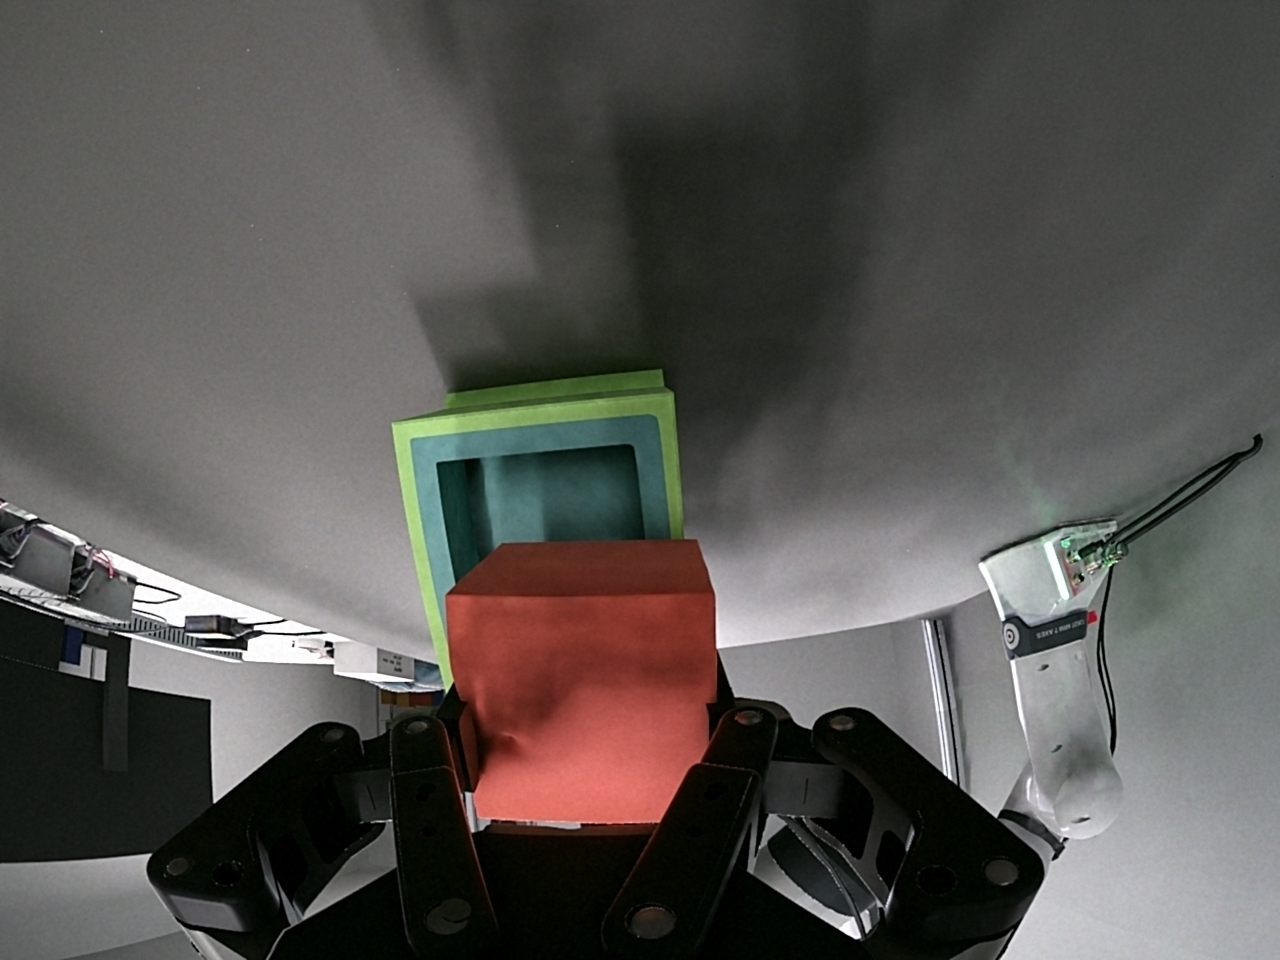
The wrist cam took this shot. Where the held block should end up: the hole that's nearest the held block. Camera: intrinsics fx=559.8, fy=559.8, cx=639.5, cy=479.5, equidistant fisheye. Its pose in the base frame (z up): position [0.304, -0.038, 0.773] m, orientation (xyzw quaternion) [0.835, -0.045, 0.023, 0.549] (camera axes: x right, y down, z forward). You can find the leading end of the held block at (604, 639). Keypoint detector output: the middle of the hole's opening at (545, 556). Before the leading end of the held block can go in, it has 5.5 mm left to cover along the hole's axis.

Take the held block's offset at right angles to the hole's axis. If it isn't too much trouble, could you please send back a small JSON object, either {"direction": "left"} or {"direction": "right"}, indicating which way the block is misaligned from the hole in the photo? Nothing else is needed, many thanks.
{"direction": "right"}

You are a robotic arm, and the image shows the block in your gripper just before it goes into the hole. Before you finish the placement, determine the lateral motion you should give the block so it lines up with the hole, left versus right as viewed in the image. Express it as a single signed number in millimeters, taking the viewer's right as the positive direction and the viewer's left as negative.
-24.3 mm

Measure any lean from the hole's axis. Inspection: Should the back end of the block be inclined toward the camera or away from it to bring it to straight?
The back end should be inclined 5° away from the camera.

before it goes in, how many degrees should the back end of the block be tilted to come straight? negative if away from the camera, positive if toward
-5°

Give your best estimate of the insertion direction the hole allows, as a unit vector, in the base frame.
[0.00, -0.82, -0.57]

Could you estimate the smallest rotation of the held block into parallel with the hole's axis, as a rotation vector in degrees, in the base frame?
[5, 0, 1]

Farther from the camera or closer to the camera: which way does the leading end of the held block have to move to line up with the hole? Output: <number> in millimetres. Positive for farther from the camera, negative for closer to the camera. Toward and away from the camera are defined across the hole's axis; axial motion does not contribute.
-20.4

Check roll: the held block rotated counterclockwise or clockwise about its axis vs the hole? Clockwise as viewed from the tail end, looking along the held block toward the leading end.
clockwise

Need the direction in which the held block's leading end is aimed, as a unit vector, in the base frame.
[-0.01, -0.86, -0.50]

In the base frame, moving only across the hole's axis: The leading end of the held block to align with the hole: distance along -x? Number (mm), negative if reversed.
15.5

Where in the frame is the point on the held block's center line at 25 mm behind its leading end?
(599, 674)

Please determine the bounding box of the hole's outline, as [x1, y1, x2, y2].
[434, 442, 654, 652]

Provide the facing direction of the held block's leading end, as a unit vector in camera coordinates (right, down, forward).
[-0.01, -0.12, 0.99]

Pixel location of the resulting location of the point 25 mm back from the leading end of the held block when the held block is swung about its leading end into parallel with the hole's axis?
(599, 680)

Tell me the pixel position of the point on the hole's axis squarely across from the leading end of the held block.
(542, 562)

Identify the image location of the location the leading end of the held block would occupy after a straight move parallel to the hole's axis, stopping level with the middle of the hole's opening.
(604, 631)
